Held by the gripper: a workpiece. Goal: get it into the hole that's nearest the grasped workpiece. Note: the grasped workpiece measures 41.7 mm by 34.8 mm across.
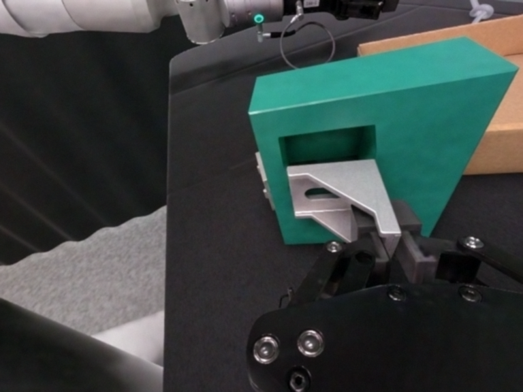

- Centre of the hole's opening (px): (327, 162)
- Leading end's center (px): (330, 184)
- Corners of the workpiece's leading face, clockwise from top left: (294, 181), (367, 175), (365, 186), (296, 191)
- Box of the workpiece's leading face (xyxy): [294, 175, 367, 191]
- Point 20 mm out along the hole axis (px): (332, 193)
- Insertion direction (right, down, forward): [0.08, -0.74, 0.67]
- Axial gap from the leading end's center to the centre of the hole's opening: 0.8 mm
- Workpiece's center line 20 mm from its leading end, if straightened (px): (334, 214)
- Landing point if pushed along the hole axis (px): (329, 183)
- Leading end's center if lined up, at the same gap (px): (327, 163)
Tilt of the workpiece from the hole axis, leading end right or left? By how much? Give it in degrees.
0 degrees
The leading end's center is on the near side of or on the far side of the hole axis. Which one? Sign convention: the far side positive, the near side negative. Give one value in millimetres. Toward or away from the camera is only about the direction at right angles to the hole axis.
14.0
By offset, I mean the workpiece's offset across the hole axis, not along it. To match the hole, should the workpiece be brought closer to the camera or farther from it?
Closer
